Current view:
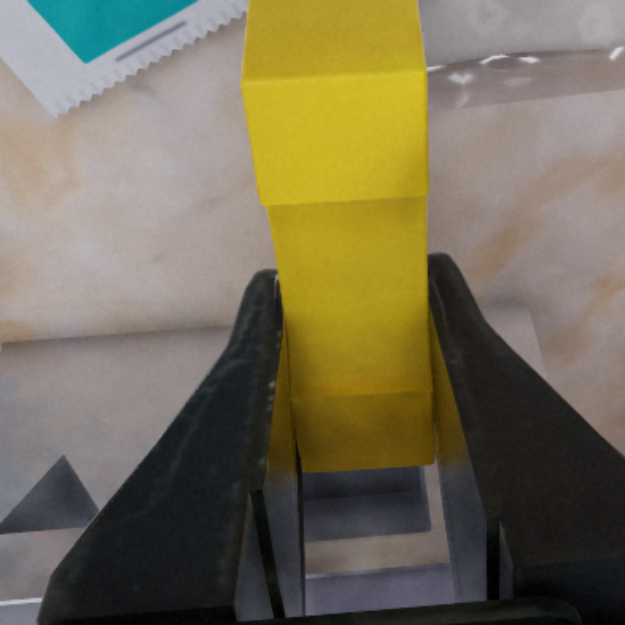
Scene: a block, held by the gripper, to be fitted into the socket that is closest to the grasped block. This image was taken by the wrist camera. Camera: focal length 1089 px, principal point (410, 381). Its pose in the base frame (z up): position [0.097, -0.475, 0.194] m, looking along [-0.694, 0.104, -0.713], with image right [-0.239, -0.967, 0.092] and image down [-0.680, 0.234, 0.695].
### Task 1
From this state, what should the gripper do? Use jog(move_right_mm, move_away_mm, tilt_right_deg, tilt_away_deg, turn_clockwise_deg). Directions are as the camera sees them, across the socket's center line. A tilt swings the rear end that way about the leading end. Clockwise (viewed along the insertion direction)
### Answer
jog(-2.5, 5.8, 0, 2, -2)
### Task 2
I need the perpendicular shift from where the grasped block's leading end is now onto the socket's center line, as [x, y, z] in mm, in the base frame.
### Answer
[0.5, 2.4, -5.8]
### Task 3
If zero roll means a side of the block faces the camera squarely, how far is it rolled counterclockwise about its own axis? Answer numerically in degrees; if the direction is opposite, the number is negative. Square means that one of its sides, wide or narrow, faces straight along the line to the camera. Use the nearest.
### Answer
-2
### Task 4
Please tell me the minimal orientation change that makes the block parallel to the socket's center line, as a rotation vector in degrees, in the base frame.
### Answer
[0, 2, 0]
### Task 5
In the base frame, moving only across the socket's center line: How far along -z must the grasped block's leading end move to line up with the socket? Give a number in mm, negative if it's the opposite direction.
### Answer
5.8
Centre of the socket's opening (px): (358, 478)
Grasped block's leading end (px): (366, 415)
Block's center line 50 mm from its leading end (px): (346, 189)
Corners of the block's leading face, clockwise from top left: (303, 367), (424, 360), (435, 467), (301, 475)
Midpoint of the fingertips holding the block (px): (359, 334)
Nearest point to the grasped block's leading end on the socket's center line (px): (350, 394)
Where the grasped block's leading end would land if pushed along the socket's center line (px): (373, 499)
